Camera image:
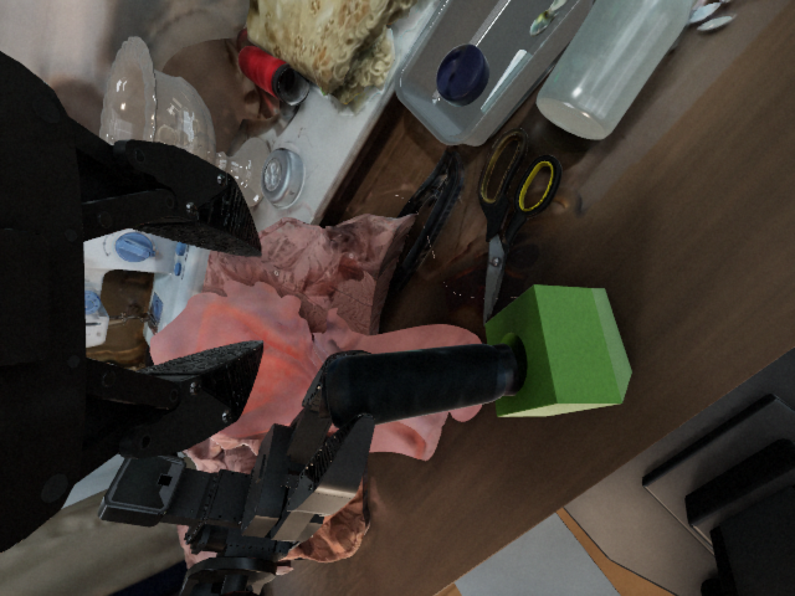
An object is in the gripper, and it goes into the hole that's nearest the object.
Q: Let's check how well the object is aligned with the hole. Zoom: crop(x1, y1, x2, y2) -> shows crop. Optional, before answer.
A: crop(230, 170, 580, 520)
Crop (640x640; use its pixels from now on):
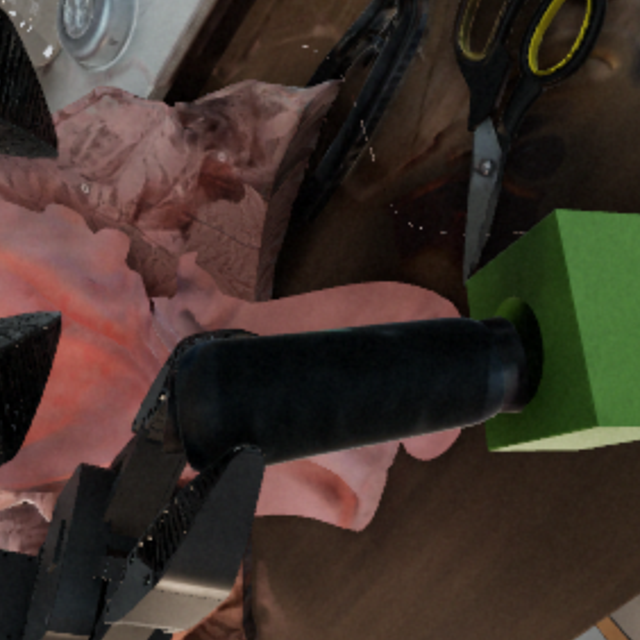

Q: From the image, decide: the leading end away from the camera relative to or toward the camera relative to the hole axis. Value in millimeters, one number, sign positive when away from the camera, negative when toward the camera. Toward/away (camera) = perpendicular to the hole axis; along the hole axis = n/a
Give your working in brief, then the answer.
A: Leading end at (509, 362), hole at (514, 351)
Gap along the axis ≈ 5.0 mm
Pushed straight in, it lands at (521, 363)
Its miss has a component of 6.5 px toward the camera
Scale that way ≈ 1.28 px/mm
Offset = 6.5 / 1.28 = 5.1 mm
Answer: -5.1

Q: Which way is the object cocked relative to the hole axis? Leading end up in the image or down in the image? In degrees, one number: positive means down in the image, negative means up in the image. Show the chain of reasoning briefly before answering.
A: Leading end at (509, 362)
50 mm back along its center line: (384, 381)
If it were straight, that would be at (386, 361)
The difference has a component of 20.7 px down in the image
At about 2.7 px/mm, that's 20.7 / 2.7 = 7.7 mm
Its back end leans asin(7.7 / 50) = 9° that way, so its leading end points up in the image
Answer: -9

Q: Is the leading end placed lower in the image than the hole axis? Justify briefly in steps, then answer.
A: Leading end at (509, 362), hole at (514, 351)
Gap along the axis ≈ 5.0 mm
Pushed straight in, it lands at (521, 363)
Its miss has a component of 11.9 px down in the image
Scale that way ≈ 2.58 px/mm
Offset = 11.9 / 2.58 = 4.6 mm
Answer: yes

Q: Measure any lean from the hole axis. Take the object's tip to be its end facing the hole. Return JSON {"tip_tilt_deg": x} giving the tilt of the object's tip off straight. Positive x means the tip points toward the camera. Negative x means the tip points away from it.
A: {"tip_tilt_deg": 7}

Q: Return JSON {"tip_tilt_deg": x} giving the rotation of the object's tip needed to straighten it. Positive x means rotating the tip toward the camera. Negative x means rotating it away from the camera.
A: {"tip_tilt_deg": -7}
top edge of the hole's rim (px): (512, 296)
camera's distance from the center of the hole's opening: 27.7 cm
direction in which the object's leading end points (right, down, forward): [0.99, -0.12, 0.10]
